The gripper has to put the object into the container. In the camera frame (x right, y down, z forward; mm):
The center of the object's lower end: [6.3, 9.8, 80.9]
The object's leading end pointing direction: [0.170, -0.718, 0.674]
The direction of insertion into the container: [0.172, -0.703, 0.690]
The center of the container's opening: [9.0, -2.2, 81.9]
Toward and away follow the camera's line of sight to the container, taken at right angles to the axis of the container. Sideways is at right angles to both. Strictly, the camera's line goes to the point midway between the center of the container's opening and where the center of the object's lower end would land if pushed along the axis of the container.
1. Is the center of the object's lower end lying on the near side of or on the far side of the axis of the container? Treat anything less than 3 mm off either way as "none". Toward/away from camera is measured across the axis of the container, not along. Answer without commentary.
far side

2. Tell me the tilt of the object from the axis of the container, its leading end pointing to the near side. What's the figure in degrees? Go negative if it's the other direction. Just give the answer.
1

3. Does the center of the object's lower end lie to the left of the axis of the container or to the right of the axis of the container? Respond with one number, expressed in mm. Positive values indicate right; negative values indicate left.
-0.9
